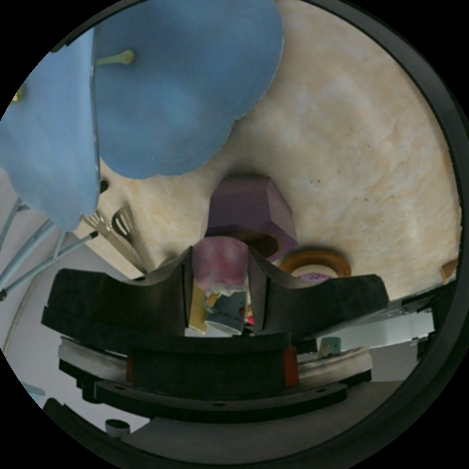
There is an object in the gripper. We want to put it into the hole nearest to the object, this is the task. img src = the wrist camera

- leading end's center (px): [220, 252]
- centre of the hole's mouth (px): [246, 249]
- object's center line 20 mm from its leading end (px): [220, 273]
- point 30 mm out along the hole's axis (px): [247, 281]
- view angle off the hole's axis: 64 degrees
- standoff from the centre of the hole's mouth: 4 mm
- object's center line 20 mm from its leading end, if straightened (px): [219, 273]
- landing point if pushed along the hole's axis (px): [220, 248]
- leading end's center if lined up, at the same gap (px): [246, 253]

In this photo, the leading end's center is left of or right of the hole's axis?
left

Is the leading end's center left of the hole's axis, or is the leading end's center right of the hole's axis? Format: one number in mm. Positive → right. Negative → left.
-24

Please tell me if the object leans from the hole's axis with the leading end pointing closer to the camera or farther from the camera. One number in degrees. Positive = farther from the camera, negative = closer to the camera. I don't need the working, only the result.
6

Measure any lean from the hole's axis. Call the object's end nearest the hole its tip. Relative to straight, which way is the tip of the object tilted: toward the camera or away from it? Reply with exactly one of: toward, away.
away
